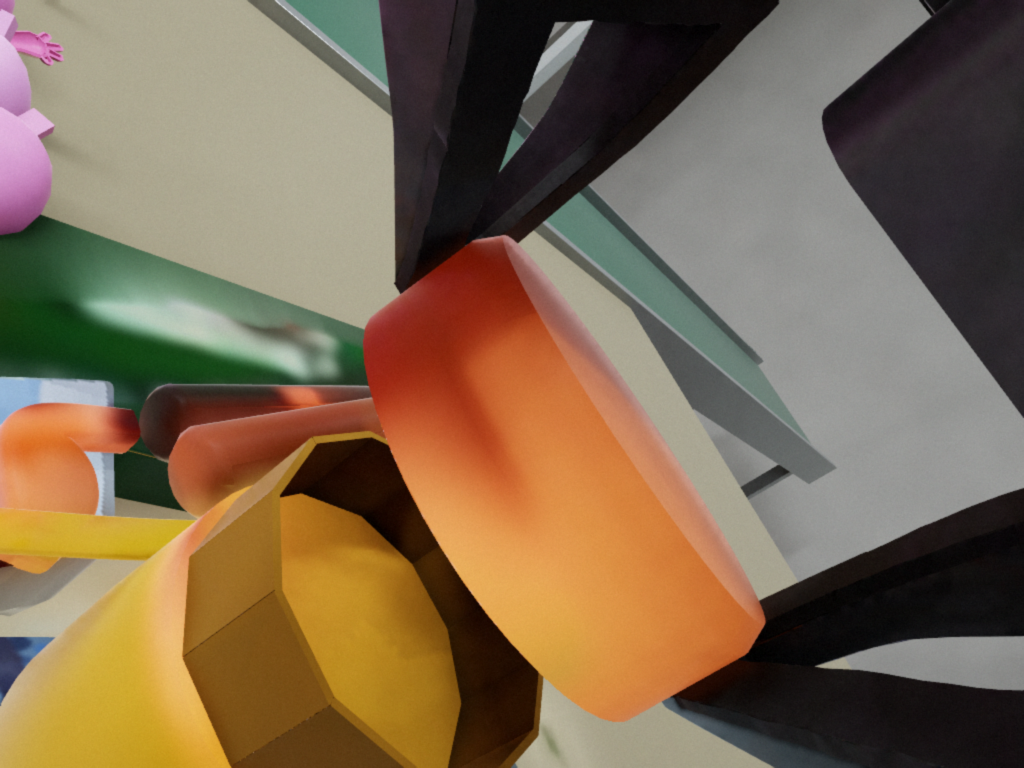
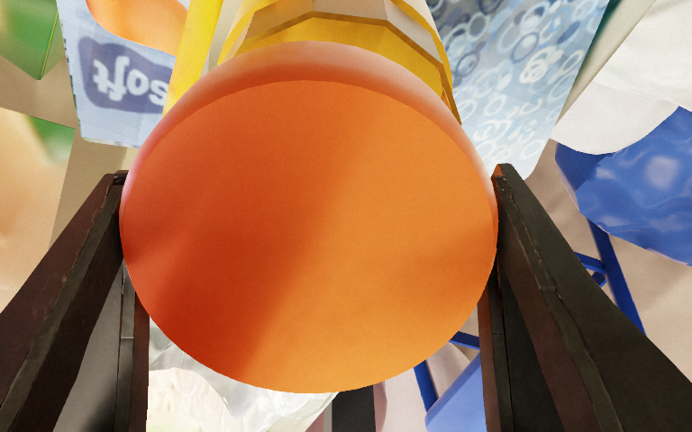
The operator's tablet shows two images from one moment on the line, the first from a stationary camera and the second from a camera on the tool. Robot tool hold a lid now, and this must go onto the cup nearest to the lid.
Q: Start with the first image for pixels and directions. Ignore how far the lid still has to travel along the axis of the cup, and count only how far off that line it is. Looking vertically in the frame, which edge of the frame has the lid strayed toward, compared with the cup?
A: The top edge
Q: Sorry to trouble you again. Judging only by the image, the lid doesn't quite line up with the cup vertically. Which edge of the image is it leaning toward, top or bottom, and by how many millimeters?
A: Top, 4.3 mm
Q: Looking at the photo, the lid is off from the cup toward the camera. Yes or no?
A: Yes
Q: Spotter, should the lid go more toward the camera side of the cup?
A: No
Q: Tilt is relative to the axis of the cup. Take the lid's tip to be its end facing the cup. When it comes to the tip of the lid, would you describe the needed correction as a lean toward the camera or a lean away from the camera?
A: Away
